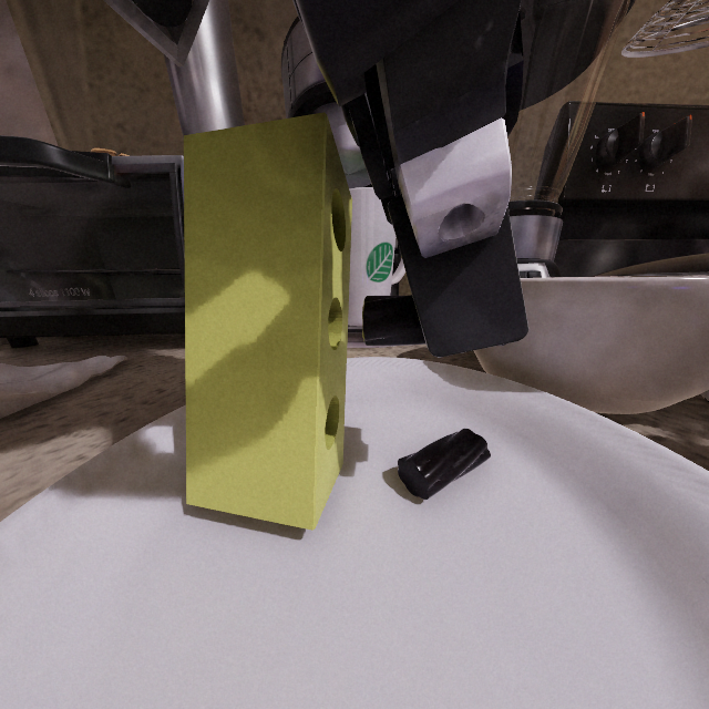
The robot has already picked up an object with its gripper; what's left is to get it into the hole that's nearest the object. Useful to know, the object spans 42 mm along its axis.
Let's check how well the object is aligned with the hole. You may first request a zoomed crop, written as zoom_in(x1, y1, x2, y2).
zoom_in(290, 230, 430, 370)
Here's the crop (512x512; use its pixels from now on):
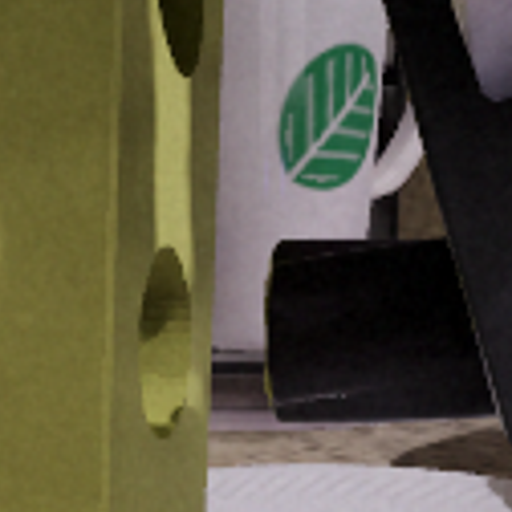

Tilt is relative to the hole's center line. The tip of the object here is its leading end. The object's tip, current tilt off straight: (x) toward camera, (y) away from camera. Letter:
y

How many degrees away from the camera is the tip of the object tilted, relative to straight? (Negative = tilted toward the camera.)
3°

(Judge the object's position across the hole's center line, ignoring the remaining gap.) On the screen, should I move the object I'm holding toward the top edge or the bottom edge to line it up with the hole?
bottom

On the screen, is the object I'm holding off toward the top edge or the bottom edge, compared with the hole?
top

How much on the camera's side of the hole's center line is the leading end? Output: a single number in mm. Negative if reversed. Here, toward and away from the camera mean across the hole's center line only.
1.3

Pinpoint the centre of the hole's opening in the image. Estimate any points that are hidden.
[168, 345]

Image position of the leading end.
[266, 333]

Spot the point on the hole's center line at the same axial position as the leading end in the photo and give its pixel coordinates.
[268, 347]

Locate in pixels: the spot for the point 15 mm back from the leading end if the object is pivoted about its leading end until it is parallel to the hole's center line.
[435, 336]

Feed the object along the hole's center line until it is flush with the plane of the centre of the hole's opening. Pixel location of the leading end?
[164, 331]
